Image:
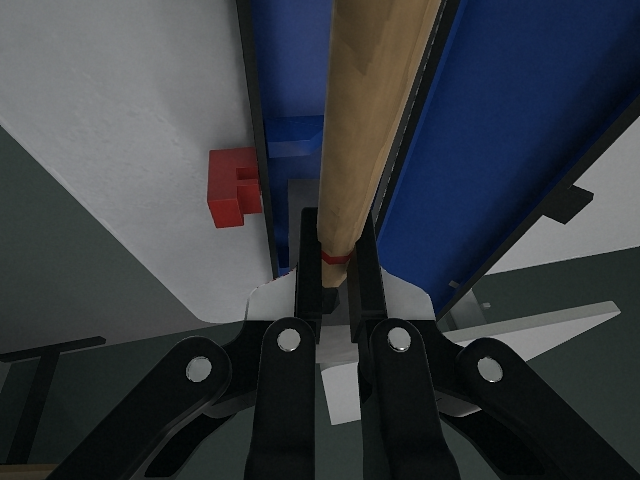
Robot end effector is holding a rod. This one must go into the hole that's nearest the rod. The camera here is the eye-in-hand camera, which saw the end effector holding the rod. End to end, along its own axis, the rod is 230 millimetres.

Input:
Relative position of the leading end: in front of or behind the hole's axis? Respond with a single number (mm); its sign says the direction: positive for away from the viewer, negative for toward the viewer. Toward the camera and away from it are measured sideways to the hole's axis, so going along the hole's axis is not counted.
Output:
4.3
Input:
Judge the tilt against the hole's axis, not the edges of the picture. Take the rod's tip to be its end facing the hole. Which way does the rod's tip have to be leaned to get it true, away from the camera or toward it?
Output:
Toward
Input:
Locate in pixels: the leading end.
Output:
(329, 272)
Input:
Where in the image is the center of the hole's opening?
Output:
(321, 297)
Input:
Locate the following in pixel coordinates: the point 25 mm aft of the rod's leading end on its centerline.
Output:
(335, 244)
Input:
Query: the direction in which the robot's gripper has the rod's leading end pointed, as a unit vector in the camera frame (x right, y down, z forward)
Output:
[-0.04, 0.46, 0.89]
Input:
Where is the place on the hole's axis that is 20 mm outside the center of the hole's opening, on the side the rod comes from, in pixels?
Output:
(325, 273)
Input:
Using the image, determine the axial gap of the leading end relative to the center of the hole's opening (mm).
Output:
13.4
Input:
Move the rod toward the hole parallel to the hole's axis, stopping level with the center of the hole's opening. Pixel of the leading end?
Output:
(326, 289)
